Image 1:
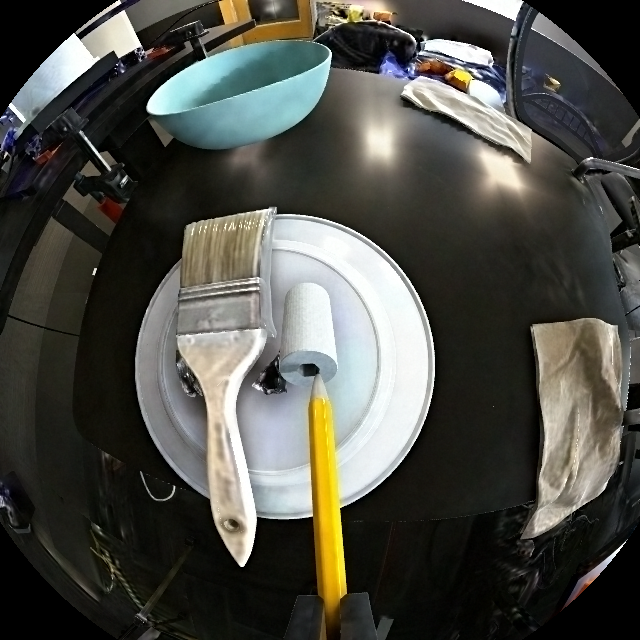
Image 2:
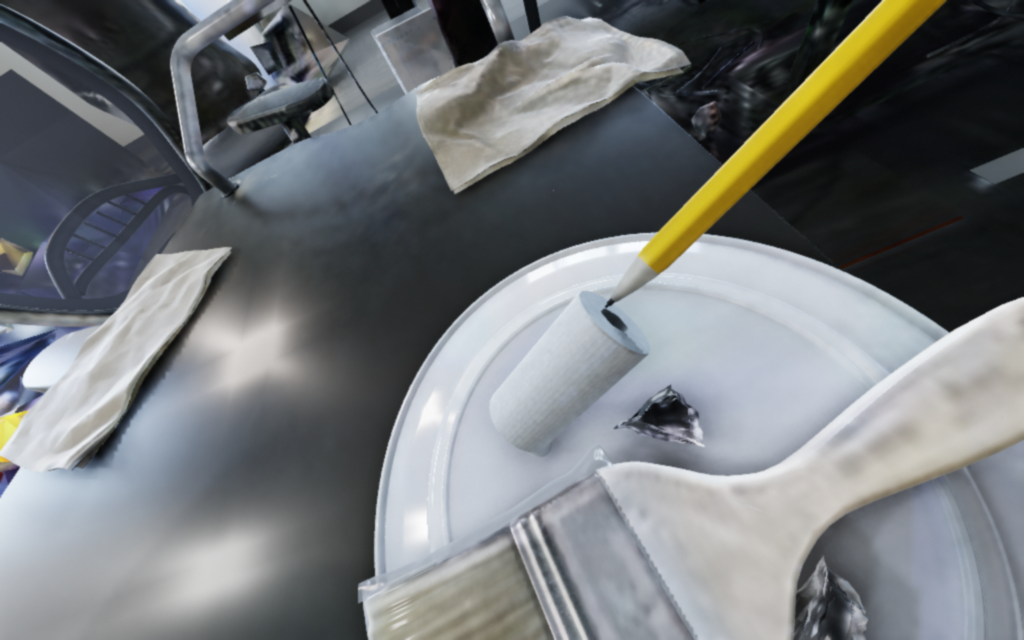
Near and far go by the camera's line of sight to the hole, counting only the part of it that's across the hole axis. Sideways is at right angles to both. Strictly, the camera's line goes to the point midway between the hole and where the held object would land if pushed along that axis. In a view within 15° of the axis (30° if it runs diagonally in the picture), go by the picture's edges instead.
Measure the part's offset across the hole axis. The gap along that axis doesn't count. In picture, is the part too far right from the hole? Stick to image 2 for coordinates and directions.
No
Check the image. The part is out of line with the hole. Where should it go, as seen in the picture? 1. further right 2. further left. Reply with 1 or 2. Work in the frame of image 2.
1
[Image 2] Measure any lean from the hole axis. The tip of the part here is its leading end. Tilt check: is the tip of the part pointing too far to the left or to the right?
left
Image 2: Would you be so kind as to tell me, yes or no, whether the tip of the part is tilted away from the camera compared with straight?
No
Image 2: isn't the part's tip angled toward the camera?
yes
